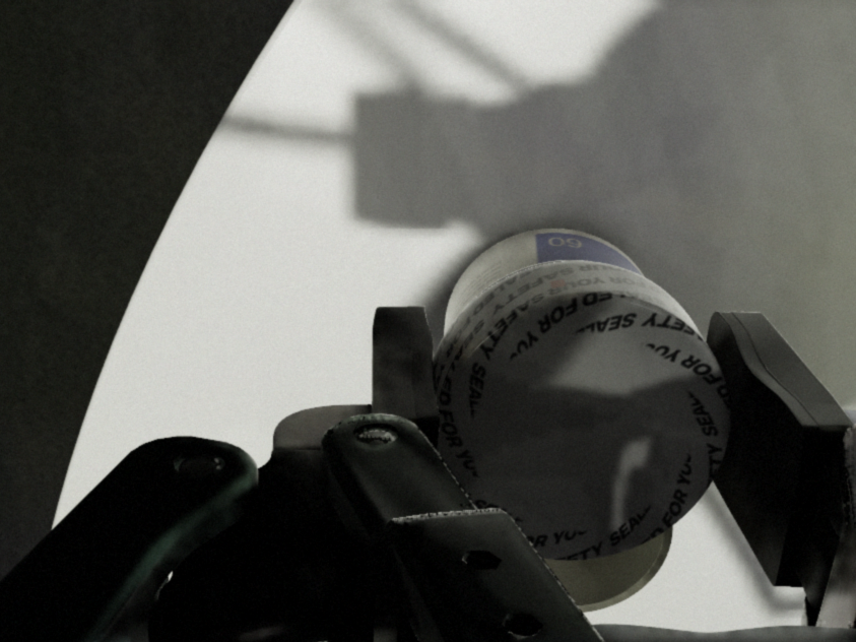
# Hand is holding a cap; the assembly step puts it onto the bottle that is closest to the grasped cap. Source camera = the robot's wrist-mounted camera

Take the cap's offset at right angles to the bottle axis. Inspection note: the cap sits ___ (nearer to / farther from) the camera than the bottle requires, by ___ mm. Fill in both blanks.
Nearer to, 32 mm

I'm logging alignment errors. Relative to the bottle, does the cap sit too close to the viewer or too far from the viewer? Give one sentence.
It sits too close to the viewer.

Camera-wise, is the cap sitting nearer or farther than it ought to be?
nearer

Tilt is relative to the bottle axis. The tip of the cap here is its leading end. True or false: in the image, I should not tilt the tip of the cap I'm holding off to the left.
True

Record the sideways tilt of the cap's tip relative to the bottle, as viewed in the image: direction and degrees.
Left, 6°
